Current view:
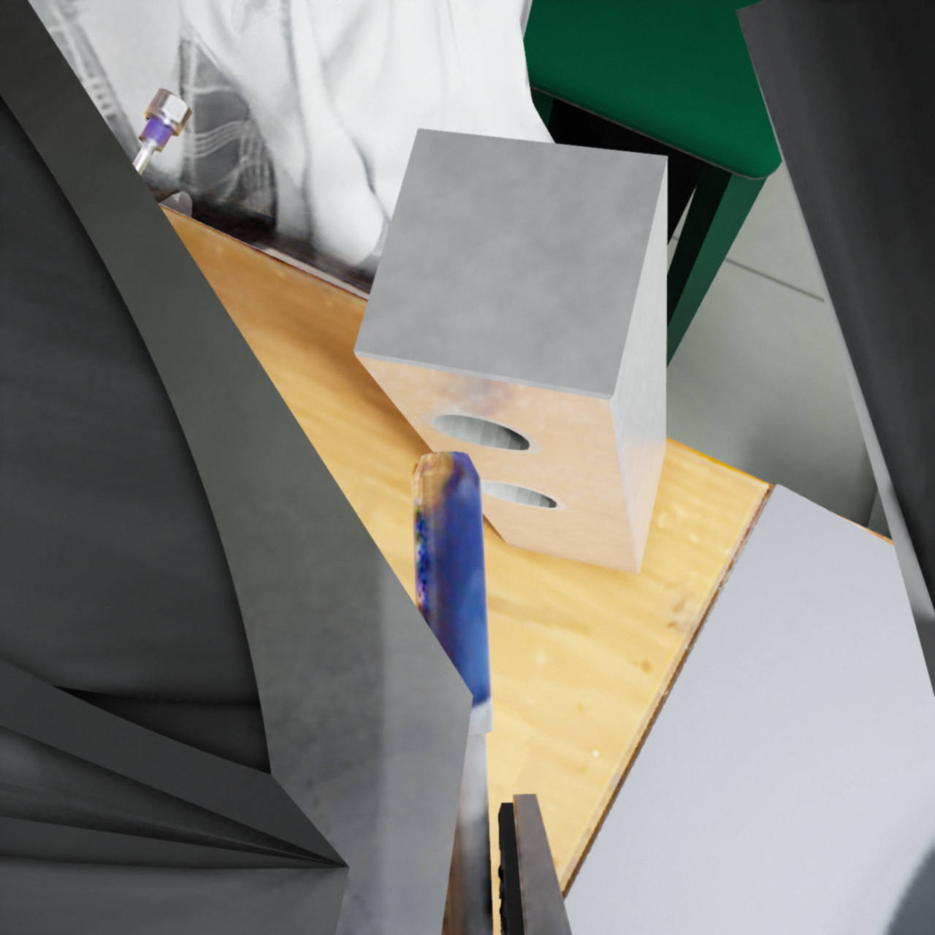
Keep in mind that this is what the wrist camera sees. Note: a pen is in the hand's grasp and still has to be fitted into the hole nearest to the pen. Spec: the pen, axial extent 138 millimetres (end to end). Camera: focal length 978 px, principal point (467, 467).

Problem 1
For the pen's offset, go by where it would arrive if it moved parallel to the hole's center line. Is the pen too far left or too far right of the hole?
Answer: left
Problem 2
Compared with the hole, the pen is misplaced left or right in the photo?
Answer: Left
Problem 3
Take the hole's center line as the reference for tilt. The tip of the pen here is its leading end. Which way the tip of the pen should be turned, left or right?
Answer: It should be turned to the right.
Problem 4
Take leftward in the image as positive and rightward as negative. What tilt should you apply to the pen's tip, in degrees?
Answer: -16.5°
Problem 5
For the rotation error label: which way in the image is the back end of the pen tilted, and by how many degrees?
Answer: Right, 16.5°
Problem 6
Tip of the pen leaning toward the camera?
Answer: Yes
